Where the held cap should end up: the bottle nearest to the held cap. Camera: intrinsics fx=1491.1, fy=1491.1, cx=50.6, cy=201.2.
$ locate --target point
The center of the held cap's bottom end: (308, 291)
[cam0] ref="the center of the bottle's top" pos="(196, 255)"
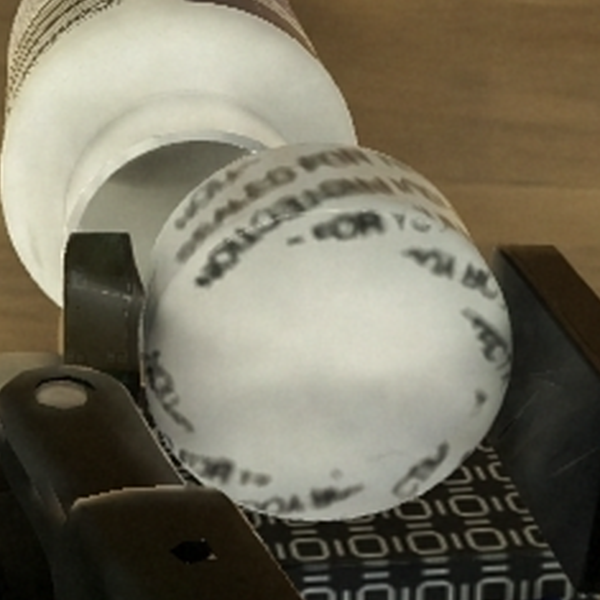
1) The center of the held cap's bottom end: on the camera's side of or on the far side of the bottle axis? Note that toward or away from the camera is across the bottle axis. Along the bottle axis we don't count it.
far side
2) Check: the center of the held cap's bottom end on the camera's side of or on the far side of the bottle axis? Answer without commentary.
far side
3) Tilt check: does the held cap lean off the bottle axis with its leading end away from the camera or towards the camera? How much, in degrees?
towards, 3.0°
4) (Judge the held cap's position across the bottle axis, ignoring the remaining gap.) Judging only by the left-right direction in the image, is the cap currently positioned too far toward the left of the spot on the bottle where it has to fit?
No
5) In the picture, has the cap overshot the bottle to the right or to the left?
It has overshot to the right.
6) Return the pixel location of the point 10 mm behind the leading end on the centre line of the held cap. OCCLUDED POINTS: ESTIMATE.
(322, 336)
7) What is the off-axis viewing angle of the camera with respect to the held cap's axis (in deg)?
30.7°
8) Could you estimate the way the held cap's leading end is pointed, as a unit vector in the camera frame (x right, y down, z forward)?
[0.00, -0.43, 0.90]
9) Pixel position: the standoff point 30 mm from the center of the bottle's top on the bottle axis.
(223, 386)
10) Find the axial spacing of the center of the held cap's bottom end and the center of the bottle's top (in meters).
0.0030 m
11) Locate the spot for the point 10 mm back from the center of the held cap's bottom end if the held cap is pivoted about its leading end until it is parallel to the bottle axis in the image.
(322, 332)
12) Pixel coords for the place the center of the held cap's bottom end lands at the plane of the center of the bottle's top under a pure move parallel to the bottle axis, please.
(303, 279)
